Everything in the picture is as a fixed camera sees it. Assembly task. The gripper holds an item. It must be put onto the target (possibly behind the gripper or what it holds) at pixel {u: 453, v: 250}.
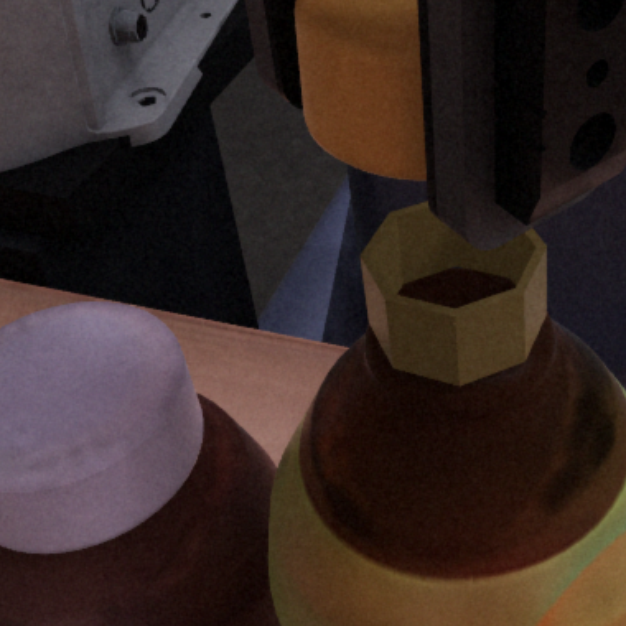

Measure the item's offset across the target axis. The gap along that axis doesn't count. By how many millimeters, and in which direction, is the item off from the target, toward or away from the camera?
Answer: 1 mm toward the camera
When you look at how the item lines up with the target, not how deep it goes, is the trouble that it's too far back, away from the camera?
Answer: No
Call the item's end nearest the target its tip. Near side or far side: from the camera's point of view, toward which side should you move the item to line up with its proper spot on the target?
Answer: Far side
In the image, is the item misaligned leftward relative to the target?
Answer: Yes
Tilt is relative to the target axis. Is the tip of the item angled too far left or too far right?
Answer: Too far left
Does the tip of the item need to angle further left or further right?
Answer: Further right
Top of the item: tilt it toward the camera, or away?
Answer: Toward
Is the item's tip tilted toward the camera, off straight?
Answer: Yes.
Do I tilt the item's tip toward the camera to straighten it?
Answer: No.
